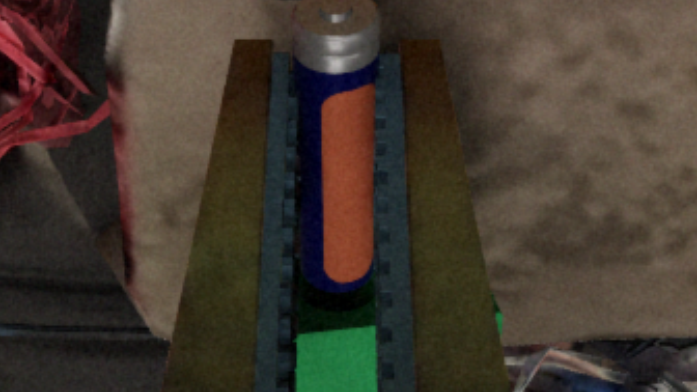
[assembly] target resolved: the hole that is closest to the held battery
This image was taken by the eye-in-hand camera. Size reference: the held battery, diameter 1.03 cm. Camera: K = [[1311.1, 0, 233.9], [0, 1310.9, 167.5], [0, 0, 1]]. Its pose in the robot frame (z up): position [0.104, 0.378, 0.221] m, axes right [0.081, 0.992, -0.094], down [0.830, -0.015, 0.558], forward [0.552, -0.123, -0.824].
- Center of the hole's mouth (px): (336, 286)
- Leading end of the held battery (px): (337, 267)
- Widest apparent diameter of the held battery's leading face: 75 px
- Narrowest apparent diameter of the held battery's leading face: 55 px
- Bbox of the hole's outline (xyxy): [296, 261, 376, 311]
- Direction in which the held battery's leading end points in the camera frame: [0.06, 0.73, 0.68]

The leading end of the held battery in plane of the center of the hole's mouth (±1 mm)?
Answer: No
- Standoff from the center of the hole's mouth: 5.0 mm
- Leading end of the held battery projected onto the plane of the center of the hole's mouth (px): (337, 295)

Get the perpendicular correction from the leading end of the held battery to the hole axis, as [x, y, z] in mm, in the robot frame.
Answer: [0.0, -0.1, -2.0]

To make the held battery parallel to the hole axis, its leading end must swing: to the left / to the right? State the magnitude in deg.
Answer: Left, 1°

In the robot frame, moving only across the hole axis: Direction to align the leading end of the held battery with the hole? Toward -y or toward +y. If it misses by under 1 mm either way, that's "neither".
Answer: neither

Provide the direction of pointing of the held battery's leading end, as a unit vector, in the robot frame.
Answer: [0.99, -0.04, -0.16]

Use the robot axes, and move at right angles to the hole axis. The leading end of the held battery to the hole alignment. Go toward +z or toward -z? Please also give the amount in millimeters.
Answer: -z, 2.0 mm

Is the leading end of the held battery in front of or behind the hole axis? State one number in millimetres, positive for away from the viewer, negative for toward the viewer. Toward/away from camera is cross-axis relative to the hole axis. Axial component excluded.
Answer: -2.0

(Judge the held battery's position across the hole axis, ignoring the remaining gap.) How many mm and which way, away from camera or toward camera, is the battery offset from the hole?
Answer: 2.0 mm toward the camera.

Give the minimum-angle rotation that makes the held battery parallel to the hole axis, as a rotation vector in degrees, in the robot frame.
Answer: [-1, -9, -1]

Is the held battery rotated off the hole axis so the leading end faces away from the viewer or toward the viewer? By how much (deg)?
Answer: Away, 9°

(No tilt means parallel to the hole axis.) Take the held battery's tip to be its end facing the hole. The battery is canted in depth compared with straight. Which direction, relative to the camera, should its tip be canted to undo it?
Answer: Toward the camera
